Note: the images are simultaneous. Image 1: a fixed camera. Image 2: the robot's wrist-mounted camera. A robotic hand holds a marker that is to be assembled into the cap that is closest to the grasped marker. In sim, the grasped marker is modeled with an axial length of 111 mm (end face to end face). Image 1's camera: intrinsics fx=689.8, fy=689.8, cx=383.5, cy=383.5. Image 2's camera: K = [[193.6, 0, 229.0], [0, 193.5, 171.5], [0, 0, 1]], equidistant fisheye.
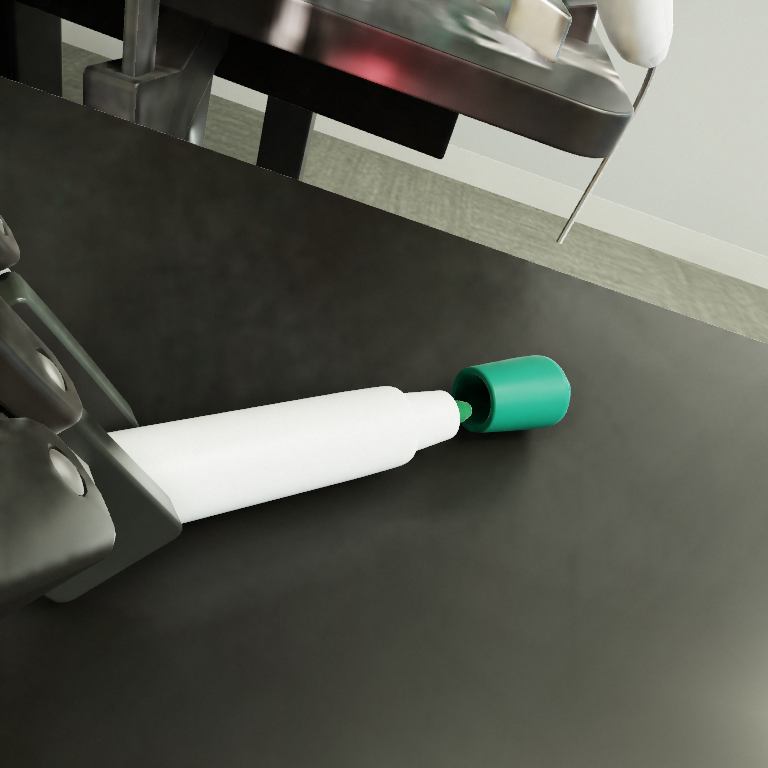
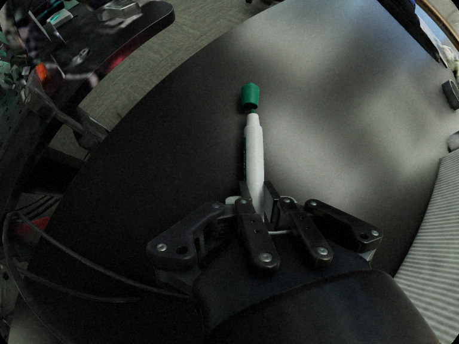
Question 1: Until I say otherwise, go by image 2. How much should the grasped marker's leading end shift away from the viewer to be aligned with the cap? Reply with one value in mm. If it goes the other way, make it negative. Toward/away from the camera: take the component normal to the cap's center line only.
0

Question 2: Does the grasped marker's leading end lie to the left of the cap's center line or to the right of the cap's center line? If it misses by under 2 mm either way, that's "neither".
right

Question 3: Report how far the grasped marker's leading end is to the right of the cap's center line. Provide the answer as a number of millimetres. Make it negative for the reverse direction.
3

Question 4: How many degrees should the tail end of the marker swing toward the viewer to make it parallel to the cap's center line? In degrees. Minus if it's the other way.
0

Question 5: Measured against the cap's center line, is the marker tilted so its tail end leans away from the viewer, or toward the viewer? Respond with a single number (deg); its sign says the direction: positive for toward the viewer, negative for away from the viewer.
0
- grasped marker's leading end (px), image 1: (468, 409)
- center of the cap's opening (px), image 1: (471, 400)
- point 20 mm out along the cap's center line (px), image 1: (399, 409)
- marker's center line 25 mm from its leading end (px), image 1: (379, 428)
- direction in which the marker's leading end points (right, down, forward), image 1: [0.82, -0.14, 0.56]
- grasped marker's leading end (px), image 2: (252, 109)
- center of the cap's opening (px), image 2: (249, 106)
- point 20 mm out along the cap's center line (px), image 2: (248, 124)
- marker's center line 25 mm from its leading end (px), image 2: (253, 132)
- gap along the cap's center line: 3 mm
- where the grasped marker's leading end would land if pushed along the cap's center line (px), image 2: (252, 106)
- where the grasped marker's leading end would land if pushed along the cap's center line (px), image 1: (479, 407)
